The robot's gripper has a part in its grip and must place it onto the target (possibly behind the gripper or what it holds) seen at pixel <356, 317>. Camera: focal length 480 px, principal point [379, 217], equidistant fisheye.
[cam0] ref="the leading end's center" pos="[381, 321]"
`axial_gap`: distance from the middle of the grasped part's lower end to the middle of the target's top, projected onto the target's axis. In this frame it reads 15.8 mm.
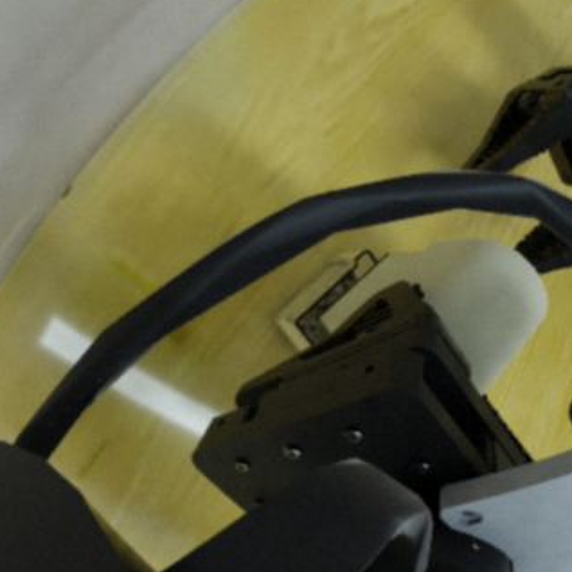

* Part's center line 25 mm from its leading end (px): [411, 326]
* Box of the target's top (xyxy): [290, 246, 414, 387]
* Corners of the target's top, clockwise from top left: [290, 318], [368, 246], [414, 314], [345, 387]
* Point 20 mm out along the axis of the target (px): [379, 320]
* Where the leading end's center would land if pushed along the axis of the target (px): [364, 318]
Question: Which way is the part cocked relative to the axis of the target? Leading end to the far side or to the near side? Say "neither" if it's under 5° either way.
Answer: neither
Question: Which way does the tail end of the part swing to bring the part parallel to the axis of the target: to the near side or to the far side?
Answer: Far side
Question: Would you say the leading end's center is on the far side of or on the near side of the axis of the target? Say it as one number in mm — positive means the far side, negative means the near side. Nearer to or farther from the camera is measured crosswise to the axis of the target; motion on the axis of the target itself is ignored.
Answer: 4.5
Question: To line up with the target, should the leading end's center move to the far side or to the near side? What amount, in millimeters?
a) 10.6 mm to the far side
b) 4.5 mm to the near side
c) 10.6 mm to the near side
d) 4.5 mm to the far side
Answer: b
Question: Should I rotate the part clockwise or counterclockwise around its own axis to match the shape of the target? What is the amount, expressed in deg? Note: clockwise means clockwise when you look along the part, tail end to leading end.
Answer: 0°
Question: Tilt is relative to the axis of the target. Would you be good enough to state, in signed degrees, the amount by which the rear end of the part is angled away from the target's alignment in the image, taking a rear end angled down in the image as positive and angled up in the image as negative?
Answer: +2°
